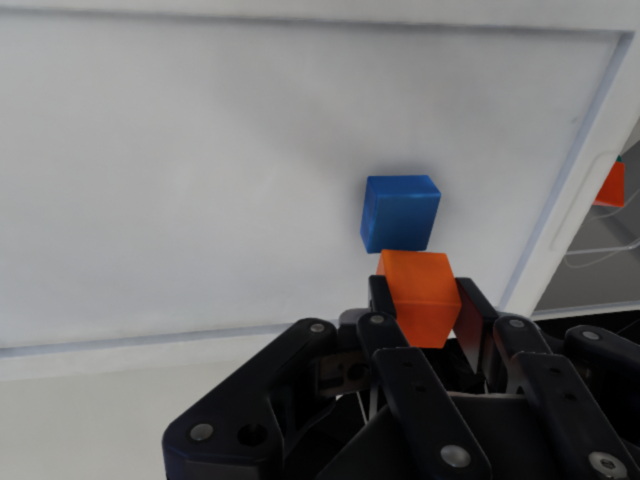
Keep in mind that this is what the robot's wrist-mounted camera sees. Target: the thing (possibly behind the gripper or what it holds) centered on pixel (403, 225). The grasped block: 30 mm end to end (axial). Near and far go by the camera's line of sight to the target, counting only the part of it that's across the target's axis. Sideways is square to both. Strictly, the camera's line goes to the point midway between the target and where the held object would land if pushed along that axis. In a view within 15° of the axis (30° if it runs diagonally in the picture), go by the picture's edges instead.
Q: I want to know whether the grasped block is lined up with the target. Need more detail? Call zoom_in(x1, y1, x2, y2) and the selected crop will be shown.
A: zoom_in(240, 150, 470, 380)
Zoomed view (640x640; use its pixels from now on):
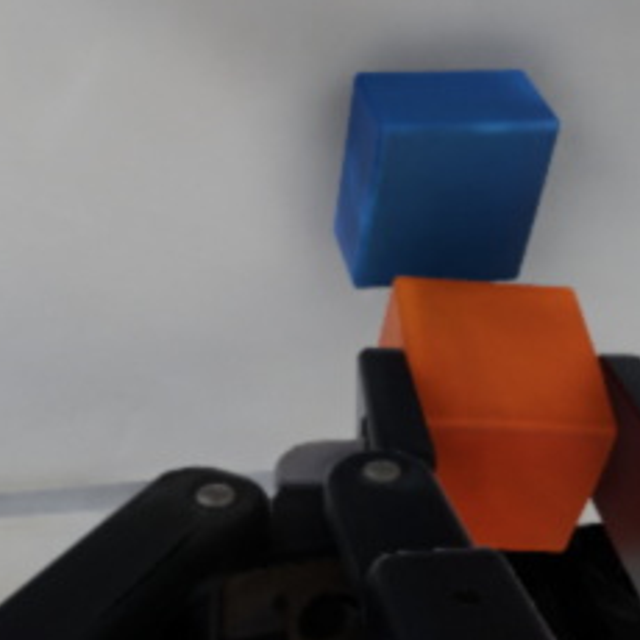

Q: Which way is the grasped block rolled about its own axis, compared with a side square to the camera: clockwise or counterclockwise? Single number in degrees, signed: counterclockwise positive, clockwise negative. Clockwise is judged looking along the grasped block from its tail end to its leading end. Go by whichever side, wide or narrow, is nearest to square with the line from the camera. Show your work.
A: Across its leading end, its midline runs from (377, 339) to (550, 349)
Square to the camera, that would run from (377, 361) to (553, 327)
So it's rolled about 21° clockwise
Answer: -21

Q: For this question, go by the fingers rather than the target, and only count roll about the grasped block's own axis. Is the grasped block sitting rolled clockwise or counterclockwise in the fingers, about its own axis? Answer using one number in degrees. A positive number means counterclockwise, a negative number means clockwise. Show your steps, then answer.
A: Across its leading end, its midline runs from (377, 339) to (550, 349)
Square in the fingers, that would run from (376, 345) to (552, 344)
So it's rolled about 5° clockwise
Answer: -5

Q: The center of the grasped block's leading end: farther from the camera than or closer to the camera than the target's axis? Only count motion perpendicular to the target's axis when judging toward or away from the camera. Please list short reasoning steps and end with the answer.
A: Leading end at (464, 344), target at (455, 210)
Gap along the axis ≈ 11.1 mm
Pushed straight on, it lands at (443, 301)
Its miss has a component of 76.1 px farther from the camera
Scale that way ≈ 4.33 px/mm
Offset = 76.1 / 4.33 = 17.6 mm
Answer: farther

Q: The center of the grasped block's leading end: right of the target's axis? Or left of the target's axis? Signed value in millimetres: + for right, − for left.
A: -8.5

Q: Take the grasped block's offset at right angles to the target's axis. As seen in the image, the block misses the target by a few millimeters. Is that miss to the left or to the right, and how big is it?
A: To the left, 8.5 mm

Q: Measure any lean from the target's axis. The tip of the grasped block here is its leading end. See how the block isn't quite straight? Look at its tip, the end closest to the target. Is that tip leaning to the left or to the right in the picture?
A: Right

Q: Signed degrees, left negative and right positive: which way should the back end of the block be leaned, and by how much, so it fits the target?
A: +9°

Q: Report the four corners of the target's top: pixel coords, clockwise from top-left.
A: (381, 126), (567, 120), (520, 283), (353, 293)

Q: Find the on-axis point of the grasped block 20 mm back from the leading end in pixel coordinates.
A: (484, 439)

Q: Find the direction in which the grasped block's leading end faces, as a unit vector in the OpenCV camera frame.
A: [0.01, -0.66, 0.76]

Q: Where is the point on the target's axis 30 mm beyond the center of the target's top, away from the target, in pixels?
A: (522, 334)

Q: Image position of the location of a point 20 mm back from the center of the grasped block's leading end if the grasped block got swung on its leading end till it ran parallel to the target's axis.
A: (506, 434)
